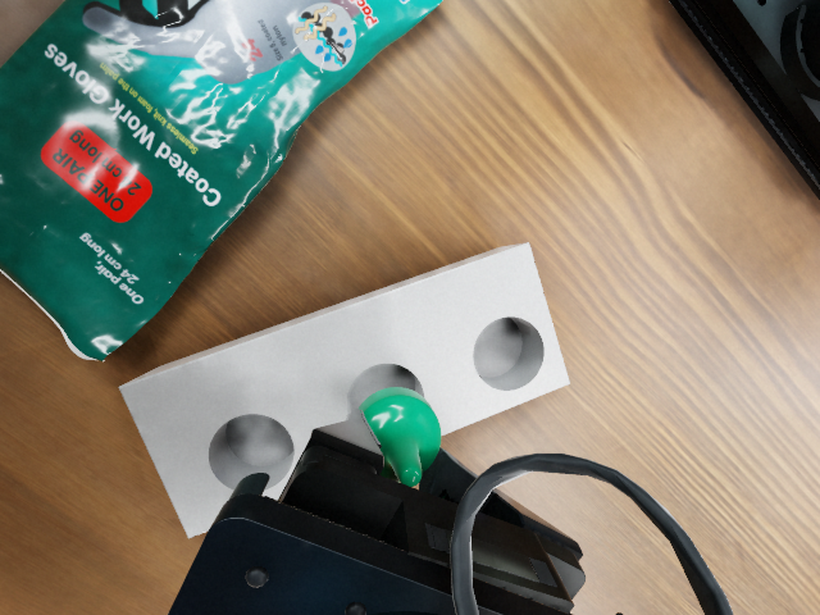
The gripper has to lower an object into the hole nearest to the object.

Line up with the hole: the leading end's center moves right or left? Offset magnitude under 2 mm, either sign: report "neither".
neither
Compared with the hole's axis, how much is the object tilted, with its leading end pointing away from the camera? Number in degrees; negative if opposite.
1
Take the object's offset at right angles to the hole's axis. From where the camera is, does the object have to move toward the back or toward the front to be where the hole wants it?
front
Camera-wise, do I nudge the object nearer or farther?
nearer
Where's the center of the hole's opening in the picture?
(386, 401)
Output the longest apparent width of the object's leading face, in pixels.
87
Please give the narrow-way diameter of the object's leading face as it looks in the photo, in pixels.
81
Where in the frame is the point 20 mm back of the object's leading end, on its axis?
(400, 446)
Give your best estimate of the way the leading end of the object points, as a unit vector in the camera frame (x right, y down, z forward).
[-0.16, -0.06, 0.98]
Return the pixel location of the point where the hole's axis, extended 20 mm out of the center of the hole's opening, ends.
(390, 415)
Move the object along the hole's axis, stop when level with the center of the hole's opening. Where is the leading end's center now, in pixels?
(389, 412)
